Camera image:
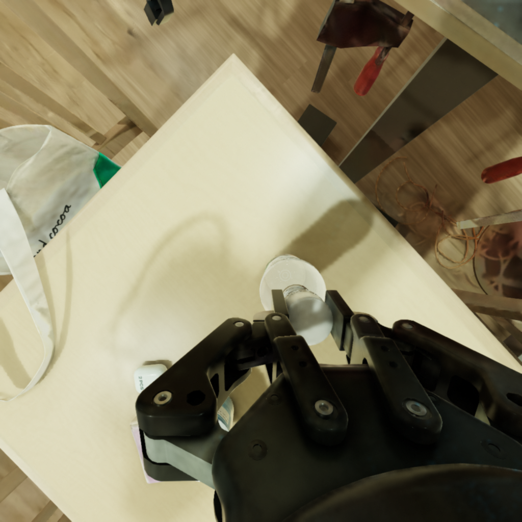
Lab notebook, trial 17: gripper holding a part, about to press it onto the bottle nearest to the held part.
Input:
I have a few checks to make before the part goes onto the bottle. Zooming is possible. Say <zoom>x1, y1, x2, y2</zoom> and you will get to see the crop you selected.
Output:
<zoom>220, 260, 320, 360</zoom>
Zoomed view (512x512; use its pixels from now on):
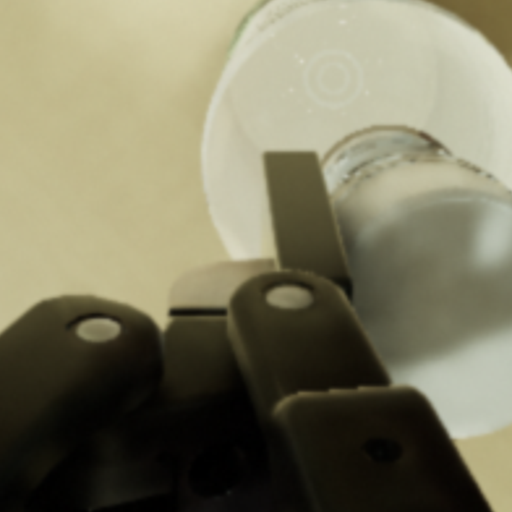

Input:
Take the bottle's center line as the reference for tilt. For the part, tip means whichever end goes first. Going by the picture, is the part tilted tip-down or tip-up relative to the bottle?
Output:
tip-down

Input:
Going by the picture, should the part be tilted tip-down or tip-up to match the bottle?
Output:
tip-up

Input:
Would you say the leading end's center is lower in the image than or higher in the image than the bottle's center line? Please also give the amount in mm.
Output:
0 mm

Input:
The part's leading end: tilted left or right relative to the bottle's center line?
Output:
Left

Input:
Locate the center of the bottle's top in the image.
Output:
(402, 235)

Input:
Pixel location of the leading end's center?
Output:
(419, 271)

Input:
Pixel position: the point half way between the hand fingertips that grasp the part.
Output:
(424, 220)

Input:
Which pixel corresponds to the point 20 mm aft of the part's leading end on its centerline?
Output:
(450, 308)

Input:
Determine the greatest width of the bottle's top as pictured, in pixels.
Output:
167 px

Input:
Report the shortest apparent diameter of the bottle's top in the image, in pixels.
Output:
162 px

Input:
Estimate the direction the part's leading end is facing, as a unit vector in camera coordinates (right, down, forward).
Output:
[-0.02, -0.01, 1.00]

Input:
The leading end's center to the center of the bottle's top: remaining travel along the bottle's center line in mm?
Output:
Unclear when looking along the axis: roughly 5 to 26 mm. A side view would settle it.

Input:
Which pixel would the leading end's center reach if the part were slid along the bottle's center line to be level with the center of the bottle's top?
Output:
(403, 234)

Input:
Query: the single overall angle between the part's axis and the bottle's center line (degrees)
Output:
5 degrees
